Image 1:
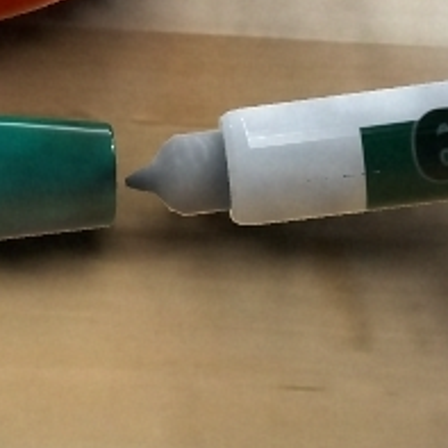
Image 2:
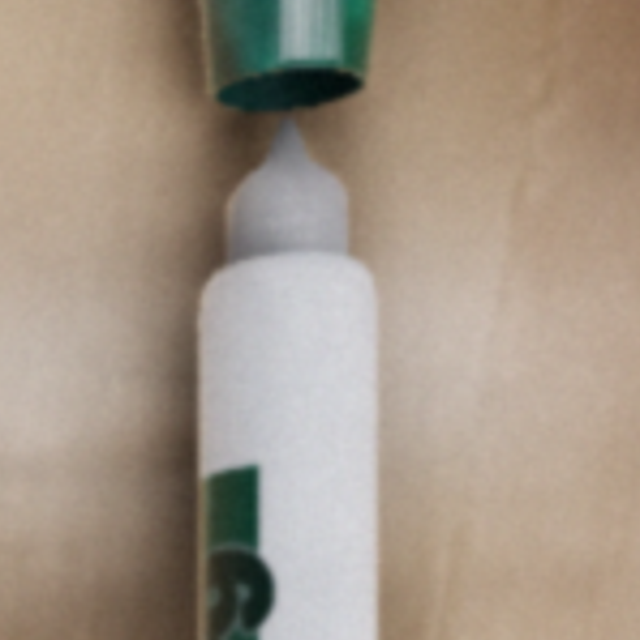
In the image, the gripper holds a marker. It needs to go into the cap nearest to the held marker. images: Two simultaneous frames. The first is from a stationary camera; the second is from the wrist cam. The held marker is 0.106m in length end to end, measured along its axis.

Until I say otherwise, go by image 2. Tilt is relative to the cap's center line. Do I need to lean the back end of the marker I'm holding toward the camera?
No.
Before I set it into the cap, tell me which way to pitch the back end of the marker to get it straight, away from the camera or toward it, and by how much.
Away from the camera by 8°
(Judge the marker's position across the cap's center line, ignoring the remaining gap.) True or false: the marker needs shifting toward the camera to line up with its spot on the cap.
True
